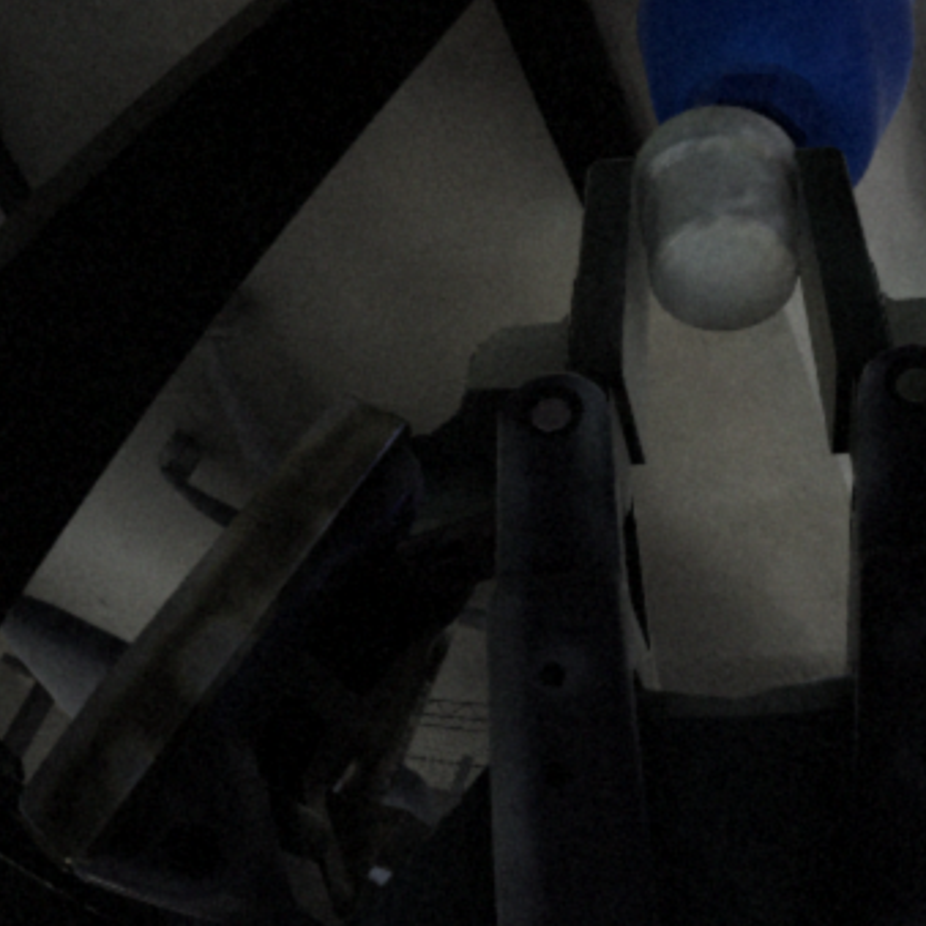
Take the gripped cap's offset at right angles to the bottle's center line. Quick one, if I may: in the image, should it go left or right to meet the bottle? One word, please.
right
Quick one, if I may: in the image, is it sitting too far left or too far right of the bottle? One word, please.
left
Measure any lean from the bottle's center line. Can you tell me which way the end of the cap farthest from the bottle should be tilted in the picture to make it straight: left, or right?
Left
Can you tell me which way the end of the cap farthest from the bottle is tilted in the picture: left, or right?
Right
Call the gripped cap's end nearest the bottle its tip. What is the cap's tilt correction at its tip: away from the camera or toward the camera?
The tip needs 4° toward the camera.
